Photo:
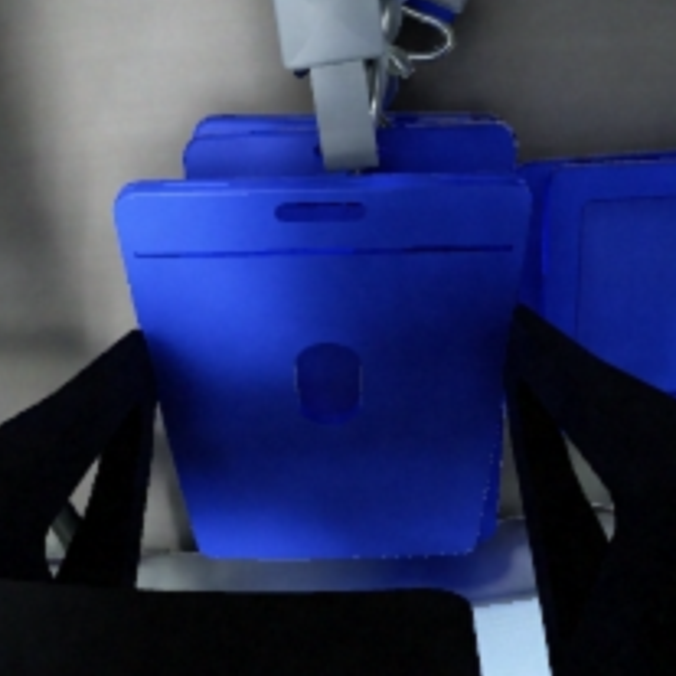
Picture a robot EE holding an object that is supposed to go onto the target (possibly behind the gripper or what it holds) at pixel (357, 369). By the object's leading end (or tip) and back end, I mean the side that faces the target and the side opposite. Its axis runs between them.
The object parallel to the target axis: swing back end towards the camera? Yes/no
yes
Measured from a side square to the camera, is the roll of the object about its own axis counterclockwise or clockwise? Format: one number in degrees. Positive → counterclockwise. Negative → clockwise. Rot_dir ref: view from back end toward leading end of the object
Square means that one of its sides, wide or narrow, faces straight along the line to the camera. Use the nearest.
+2
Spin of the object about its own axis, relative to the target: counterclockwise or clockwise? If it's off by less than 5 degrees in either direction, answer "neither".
neither
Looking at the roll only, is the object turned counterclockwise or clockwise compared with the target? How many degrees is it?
1 degree clockwise
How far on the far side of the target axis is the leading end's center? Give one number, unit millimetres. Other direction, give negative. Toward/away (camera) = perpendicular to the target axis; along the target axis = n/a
-3.1
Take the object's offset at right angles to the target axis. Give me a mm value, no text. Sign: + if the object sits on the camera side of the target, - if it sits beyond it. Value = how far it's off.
3.1
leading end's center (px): (330, 403)
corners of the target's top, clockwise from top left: (178, 137), (517, 122), (497, 542), (230, 555)
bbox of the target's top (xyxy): [178, 122, 517, 555]
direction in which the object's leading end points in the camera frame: [-0.01, -0.58, 0.82]
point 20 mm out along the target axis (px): (361, 417)
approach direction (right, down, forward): [-0.02, -0.32, 0.95]
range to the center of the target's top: 18.7 cm
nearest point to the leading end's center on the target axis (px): (361, 414)
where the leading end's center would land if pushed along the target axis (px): (329, 358)
